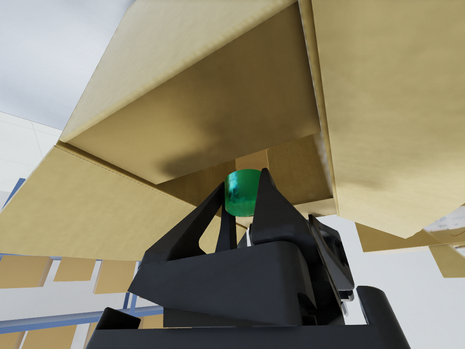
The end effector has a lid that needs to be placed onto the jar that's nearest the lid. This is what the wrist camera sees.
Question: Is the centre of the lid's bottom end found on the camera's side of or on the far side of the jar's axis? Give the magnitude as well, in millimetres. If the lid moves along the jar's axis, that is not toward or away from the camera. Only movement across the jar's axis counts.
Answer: camera's side, 2 mm

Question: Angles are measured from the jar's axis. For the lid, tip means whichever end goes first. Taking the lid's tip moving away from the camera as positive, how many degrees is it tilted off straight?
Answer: 5°

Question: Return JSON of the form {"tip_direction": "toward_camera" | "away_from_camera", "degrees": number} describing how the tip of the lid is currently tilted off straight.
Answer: {"tip_direction": "away_from_camera", "degrees": 5}
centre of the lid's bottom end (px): (245, 181)
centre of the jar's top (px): (252, 169)
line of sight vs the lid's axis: 58 degrees
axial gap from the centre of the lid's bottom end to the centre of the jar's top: 10 mm
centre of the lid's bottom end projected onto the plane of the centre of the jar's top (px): (244, 169)
